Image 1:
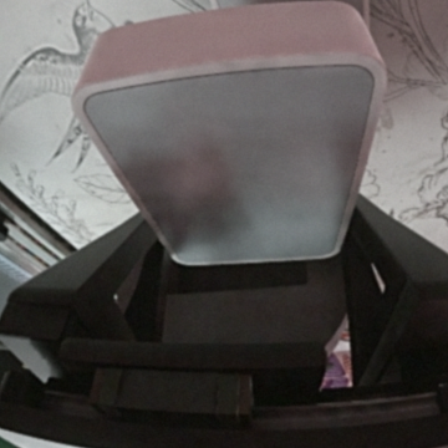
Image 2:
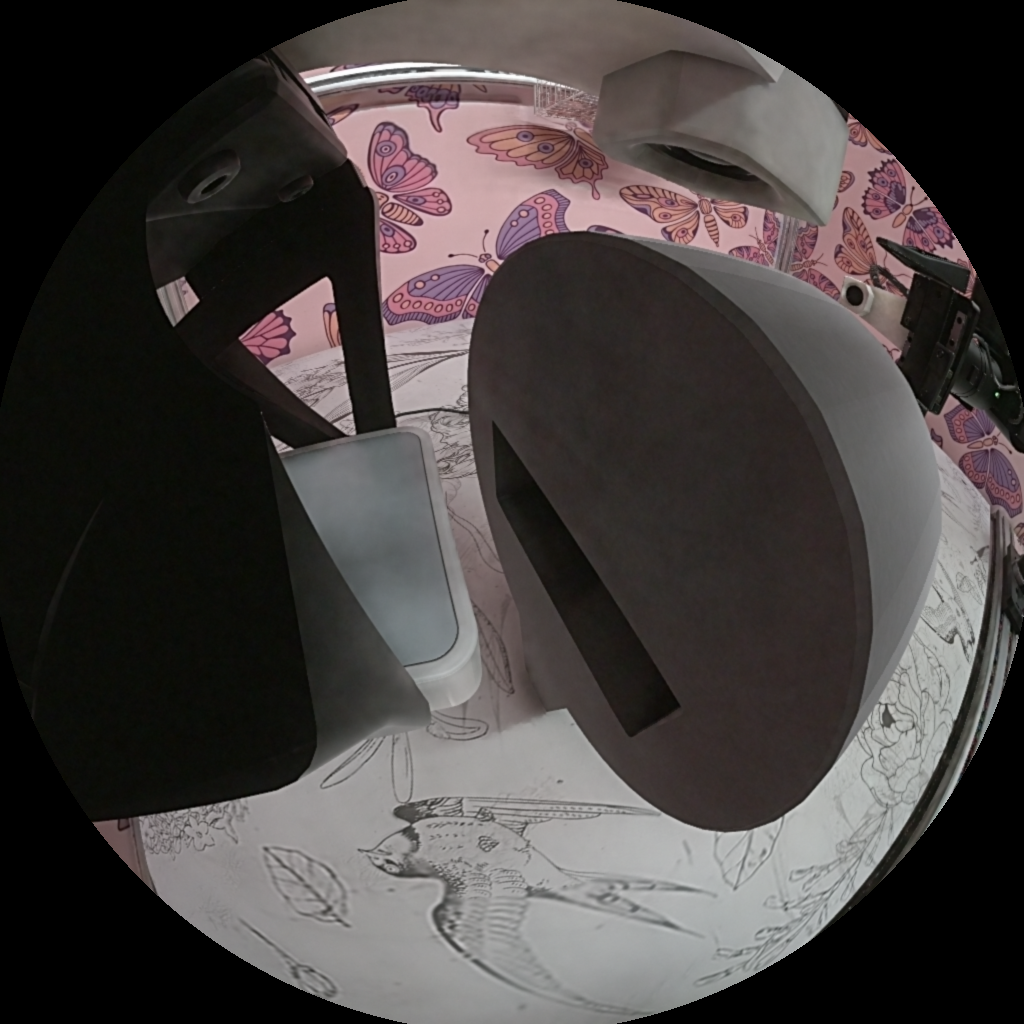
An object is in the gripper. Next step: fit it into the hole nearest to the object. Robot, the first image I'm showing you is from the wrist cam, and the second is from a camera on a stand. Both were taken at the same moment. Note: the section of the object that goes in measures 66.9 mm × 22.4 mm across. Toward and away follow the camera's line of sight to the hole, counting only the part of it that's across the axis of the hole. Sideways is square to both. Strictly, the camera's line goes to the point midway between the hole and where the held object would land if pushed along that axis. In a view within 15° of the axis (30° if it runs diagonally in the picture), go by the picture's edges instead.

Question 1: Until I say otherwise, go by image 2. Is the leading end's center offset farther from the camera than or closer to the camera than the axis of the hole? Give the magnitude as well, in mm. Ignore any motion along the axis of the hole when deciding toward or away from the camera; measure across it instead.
Farther, 10.8 mm
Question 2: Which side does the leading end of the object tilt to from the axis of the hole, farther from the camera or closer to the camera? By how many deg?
Closer, 1°
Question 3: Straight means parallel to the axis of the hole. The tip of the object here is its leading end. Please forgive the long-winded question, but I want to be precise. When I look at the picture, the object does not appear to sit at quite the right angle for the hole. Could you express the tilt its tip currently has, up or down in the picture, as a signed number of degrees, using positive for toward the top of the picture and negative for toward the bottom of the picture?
-7°
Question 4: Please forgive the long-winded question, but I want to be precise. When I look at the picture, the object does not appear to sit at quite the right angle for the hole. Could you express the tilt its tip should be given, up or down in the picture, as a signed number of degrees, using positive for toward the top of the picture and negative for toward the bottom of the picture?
+7°
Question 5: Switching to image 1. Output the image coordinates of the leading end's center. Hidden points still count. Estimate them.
(256, 238)
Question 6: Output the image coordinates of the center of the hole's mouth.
(227, 262)
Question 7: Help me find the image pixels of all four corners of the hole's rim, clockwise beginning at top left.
(159, 243), (302, 228), (307, 284), (154, 295)
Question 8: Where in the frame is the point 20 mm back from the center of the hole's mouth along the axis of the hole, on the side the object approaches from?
(216, 243)
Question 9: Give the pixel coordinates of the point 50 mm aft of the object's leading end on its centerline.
(244, 169)
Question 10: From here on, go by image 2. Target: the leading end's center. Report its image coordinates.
(451, 541)
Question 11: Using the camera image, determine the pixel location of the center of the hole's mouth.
(557, 569)
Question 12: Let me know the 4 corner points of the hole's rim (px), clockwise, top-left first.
(492, 418), (685, 713), (628, 739), (496, 499)
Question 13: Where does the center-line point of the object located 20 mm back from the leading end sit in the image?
(364, 558)
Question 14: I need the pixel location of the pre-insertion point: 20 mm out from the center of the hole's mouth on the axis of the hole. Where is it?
(463, 603)
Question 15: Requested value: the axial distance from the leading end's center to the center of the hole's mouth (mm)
17.6 mm
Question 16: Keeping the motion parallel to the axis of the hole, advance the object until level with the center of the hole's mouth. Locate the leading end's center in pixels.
(524, 518)
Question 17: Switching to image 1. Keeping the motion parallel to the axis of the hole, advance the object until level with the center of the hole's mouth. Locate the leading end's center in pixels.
(263, 255)
